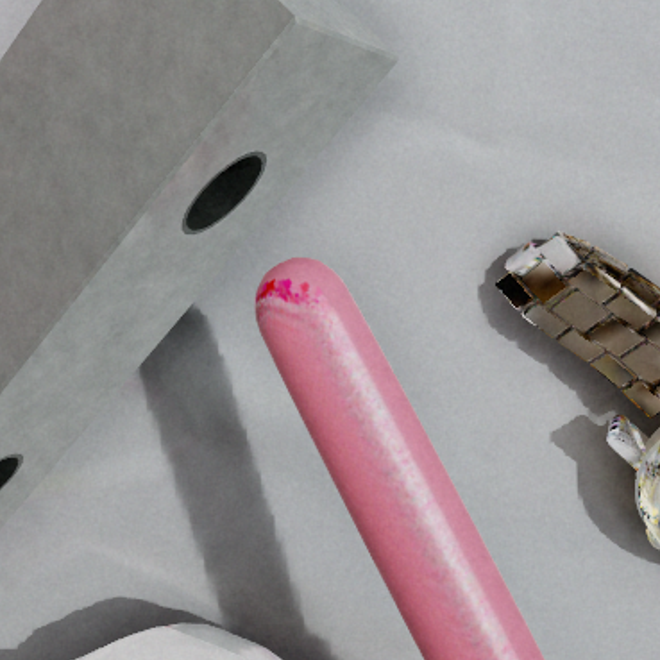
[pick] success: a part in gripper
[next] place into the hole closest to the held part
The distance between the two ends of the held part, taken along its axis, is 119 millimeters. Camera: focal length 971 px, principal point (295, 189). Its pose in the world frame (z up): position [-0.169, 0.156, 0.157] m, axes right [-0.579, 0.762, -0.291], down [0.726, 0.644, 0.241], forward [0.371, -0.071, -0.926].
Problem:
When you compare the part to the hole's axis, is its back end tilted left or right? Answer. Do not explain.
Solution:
left
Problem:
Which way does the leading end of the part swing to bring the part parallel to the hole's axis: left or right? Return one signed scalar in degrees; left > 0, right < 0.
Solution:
14
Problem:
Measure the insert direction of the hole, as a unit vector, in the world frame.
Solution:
[0.00, -0.96, -0.28]
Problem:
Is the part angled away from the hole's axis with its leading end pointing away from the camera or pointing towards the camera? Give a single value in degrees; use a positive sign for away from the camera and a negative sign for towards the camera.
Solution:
-6
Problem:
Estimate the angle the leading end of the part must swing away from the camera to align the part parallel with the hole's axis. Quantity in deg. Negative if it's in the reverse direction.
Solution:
6
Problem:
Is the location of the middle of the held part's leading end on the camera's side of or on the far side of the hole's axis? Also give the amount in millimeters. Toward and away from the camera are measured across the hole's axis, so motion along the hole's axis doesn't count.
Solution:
camera's side, 1.7 mm
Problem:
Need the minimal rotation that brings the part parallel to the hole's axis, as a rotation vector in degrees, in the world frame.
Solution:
[-1, -4, 14]
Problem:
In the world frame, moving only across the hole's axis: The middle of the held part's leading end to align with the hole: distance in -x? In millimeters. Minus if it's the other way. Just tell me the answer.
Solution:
0.1
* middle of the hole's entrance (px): (224, 193)
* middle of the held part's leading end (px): (278, 263)
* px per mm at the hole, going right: 7.3
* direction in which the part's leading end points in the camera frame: [-0.47, -0.85, 0.24]
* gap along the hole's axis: 13.1 mm
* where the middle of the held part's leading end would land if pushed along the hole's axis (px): (216, 194)
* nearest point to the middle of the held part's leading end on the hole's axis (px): (286, 261)
